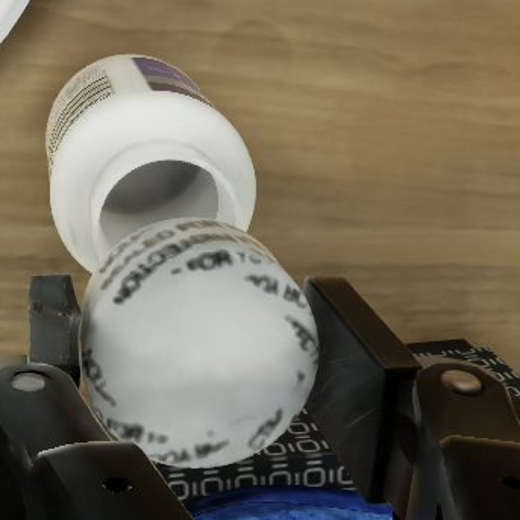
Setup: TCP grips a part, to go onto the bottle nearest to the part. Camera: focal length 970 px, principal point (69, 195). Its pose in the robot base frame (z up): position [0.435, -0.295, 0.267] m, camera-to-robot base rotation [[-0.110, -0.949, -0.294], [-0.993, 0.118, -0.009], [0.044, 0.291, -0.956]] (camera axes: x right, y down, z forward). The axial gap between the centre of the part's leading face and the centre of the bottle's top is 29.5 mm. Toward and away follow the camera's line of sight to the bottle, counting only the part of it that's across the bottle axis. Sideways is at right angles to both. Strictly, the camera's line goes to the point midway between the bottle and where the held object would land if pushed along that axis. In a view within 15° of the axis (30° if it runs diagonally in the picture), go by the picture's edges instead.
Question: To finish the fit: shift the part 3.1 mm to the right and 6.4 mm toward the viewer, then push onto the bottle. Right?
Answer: Yes. It's already straight, so go ahead.
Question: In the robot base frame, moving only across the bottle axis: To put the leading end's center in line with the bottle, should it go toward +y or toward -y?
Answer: -y
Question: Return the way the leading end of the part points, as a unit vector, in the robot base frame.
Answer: [-0.02, 0.02, -1.00]
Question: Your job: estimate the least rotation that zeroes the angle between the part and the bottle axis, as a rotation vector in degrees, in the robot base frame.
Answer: [-1, -1, 0]
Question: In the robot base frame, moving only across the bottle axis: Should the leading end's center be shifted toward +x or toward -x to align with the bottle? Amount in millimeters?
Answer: +x, 7.0 mm
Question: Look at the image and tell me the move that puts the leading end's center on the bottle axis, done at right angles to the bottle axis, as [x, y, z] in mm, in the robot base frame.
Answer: [7.0, -1.2, 0.0]
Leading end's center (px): (186, 319)
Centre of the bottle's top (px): (166, 226)
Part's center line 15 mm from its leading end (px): (203, 355)
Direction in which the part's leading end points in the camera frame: [-0.06, -0.27, 0.96]
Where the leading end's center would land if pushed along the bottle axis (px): (163, 259)
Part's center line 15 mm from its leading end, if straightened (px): (201, 357)
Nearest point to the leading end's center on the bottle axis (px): (190, 281)
